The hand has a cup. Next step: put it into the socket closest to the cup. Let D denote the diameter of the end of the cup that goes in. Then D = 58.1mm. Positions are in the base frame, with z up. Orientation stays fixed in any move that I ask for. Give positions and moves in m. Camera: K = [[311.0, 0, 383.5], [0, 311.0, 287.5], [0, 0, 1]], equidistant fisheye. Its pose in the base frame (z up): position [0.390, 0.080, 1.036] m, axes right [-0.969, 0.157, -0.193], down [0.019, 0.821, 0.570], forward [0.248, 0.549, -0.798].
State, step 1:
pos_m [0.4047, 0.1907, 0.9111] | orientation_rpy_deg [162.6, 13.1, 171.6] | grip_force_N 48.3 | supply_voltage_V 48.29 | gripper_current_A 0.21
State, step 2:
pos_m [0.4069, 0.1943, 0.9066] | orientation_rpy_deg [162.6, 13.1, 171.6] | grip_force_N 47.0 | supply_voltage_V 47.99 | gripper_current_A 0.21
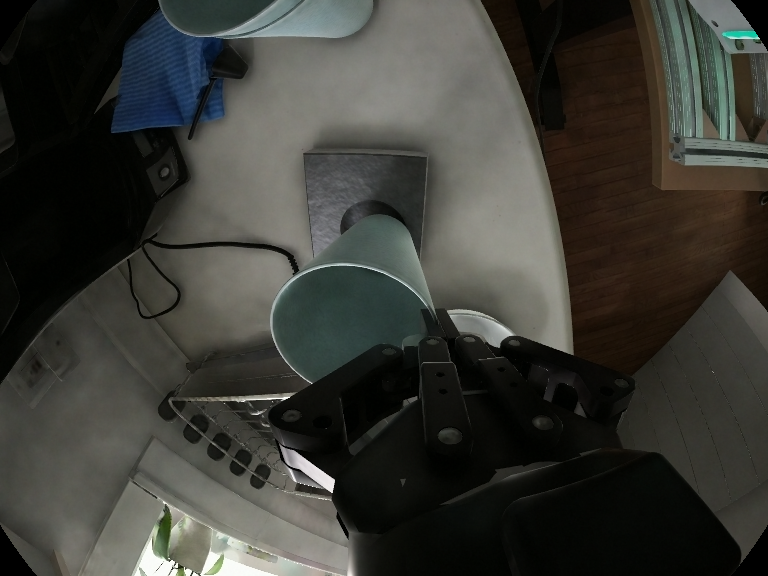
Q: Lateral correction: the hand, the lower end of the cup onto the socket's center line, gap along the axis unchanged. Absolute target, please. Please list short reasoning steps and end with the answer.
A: Now at [0.4069, 0.1943, 0.9066]
Move by [0.0057, -0.0097, 0.0000]
x: 0.4069 + 0.0057 = 0.4126
y: 0.1943 - 0.0097 = 0.1846
z: 0.9066 + 0.0000 = 0.9066
Final answer: [0.4126, 0.1846, 0.9066]
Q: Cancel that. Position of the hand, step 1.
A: [0.4047, 0.1907, 0.9111]
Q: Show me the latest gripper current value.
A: 0.21 A
